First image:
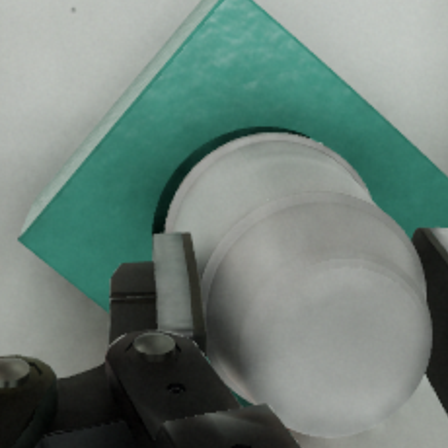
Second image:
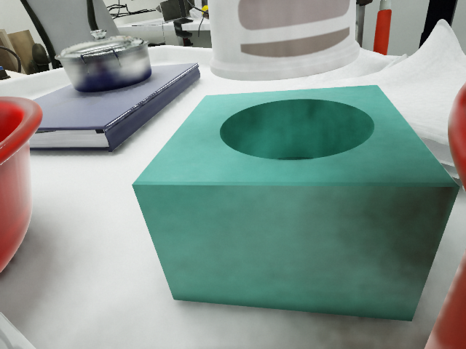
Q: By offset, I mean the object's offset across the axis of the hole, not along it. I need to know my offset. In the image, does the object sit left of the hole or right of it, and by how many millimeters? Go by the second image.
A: Left of it, 3.4 mm

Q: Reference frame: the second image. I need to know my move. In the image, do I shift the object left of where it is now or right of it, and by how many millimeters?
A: Right of it, 3.4 mm

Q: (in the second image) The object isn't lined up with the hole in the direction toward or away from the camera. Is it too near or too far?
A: Too far

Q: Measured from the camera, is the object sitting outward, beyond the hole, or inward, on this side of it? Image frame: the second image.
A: Outward

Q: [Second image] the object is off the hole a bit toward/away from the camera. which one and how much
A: away, 2.4 mm
